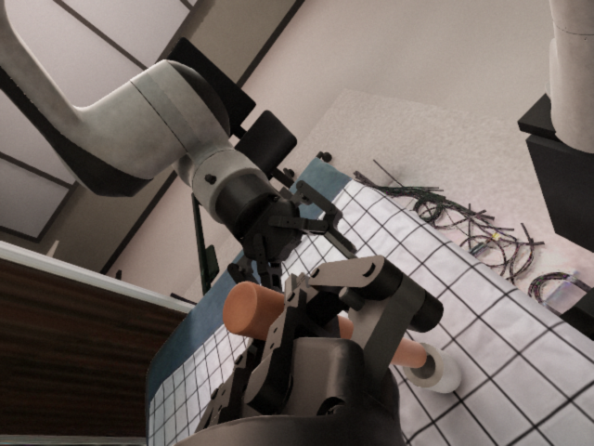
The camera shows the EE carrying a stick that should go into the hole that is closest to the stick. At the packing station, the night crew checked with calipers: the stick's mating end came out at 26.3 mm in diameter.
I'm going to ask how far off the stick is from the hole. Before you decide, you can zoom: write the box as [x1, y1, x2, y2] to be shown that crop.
[370, 330, 470, 430]
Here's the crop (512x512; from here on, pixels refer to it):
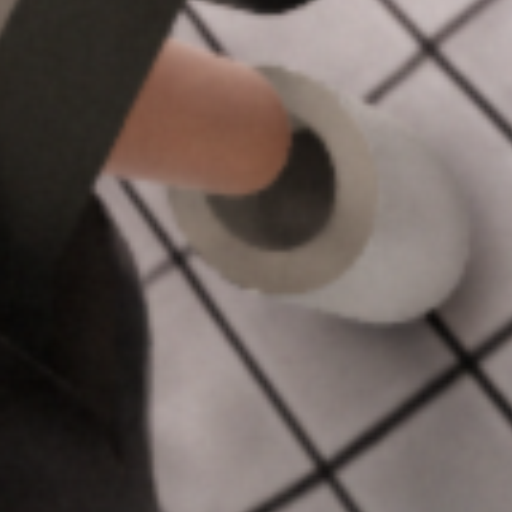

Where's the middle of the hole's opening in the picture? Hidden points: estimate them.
[266, 176]

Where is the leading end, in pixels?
[227, 126]

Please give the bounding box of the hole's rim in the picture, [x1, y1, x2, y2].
[199, 104, 336, 251]

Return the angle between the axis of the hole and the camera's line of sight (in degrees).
22°

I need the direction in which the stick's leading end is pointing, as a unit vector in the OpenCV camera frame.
[0.62, 0.40, 0.68]

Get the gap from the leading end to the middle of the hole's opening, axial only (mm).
2.8 mm

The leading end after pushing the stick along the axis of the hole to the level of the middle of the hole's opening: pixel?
[233, 128]

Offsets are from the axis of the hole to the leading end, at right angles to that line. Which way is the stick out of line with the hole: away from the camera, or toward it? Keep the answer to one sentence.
It is out of line away from the camera.

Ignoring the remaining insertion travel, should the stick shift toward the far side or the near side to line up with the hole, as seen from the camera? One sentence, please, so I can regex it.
It should shift toward the near side.

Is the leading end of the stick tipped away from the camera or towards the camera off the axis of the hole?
away

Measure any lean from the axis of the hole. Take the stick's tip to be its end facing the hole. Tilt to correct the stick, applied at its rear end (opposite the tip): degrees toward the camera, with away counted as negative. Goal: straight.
-5°
